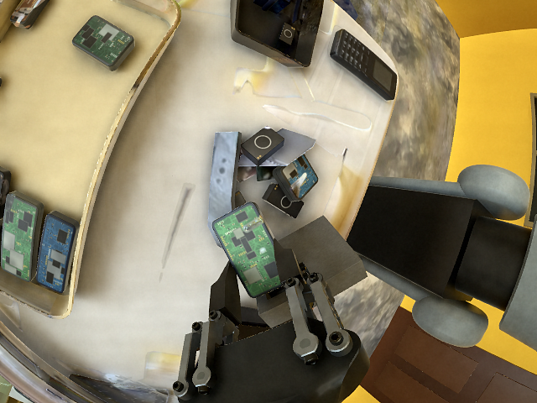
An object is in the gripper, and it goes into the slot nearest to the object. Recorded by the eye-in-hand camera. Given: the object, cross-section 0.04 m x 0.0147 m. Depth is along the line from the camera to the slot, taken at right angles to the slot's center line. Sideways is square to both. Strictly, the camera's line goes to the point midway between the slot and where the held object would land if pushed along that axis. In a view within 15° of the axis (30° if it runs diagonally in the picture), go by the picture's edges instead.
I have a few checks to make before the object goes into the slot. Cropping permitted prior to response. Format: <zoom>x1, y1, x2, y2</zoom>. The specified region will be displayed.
<zoom>200, 170, 370, 340</zoom>
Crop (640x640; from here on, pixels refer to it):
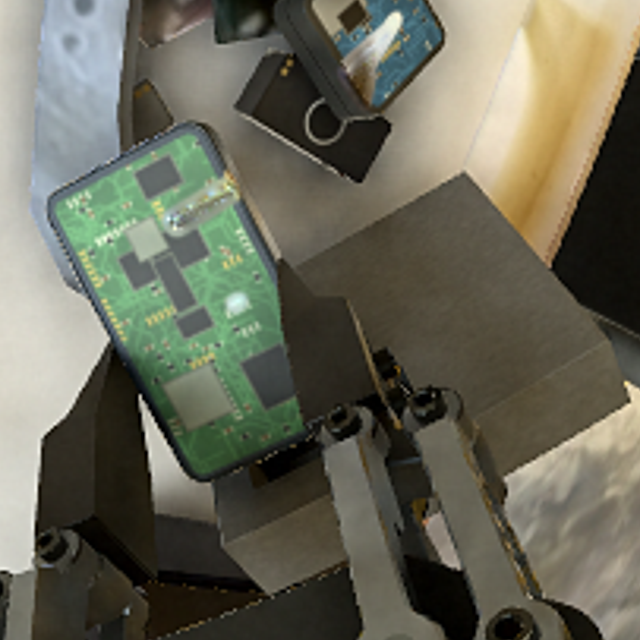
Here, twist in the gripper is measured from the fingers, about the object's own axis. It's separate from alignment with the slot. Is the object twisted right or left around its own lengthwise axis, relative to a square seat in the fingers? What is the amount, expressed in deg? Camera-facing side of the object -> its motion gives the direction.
Right, 1 degree
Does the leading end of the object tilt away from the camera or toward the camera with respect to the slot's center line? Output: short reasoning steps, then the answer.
If it were straight, the object would be seen about 49° from end-on
It's seen about 75° from end-on
Its back end leans 75 - 49 = 26° away from the camera, so its leading end points toward the camera
Answer: Toward
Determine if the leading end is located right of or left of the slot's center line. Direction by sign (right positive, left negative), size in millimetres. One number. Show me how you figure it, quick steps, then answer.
Leading end at (277, 445), slot at (328, 425)
Gap along the axis ≈ 4.0 mm
Pushed straight in, it lands at (285, 455)
Its miss has a component of 52.6 px left
Scale that way ≈ 4.48 px/mm
Offset = 52.6 / 4.48 = 11.7 mm
Answer: -11.7
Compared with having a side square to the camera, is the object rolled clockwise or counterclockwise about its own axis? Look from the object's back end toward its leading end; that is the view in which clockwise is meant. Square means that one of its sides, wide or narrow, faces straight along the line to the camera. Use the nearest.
Clockwise
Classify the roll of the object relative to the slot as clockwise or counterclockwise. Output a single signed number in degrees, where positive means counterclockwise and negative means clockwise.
-2
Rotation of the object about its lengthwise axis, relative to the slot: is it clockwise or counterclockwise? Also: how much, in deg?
Clockwise, 2 degrees
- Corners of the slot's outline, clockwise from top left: (242, 443), (399, 361), (420, 404), (253, 490)
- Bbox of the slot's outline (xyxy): [242, 361, 420, 490]
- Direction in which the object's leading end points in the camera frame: [0.46, 0.88, -0.06]
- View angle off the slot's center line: 48 degrees
